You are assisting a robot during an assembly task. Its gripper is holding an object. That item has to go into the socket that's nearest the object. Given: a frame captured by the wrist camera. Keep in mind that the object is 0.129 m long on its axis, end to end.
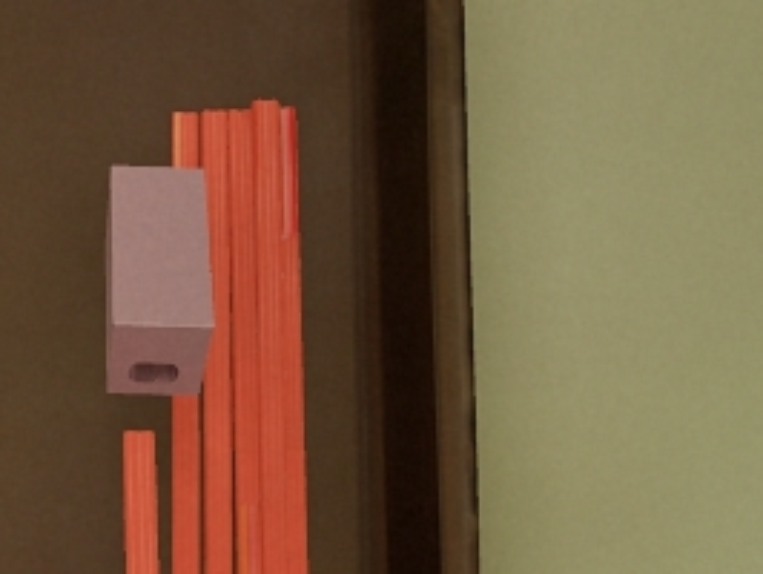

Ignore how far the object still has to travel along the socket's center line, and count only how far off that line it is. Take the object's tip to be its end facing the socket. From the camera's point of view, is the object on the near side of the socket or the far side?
The far side.
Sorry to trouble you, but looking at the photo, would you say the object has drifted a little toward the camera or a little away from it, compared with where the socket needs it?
away
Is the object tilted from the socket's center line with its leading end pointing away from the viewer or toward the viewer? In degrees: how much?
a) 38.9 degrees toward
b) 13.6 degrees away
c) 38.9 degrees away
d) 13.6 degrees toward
d
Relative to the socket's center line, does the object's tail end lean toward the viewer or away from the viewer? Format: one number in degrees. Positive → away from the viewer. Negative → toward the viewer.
+13.6
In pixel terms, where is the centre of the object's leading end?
[138, 433]
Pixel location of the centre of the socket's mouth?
[153, 373]
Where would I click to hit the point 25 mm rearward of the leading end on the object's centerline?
[141, 548]
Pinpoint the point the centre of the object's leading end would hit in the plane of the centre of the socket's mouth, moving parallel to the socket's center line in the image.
[137, 395]
